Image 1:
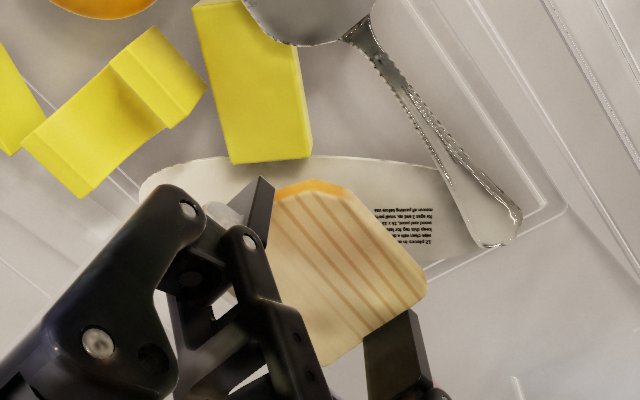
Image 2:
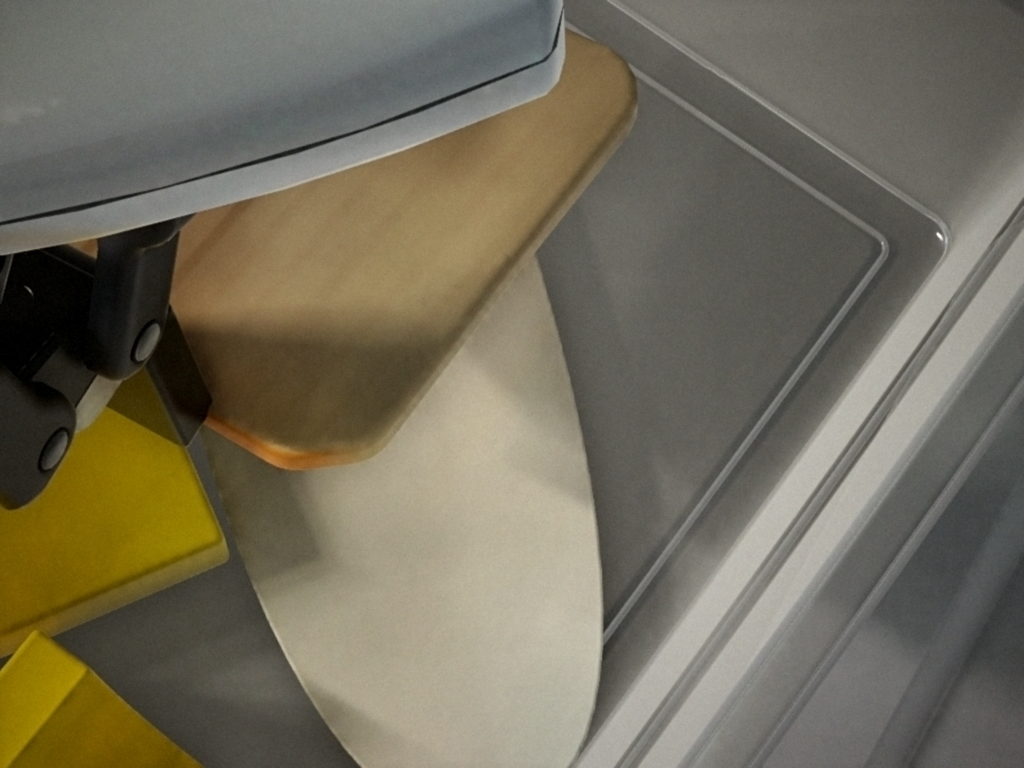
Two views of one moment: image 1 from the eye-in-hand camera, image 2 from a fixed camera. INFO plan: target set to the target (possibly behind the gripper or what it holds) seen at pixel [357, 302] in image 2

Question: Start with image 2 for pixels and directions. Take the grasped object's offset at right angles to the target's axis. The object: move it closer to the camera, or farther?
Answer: Closer
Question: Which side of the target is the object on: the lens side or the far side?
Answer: the far side
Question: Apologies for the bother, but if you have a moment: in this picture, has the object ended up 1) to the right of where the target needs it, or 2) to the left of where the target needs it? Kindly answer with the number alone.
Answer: 2
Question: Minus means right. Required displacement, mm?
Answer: -3.4 mm
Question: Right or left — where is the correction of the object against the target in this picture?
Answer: Right
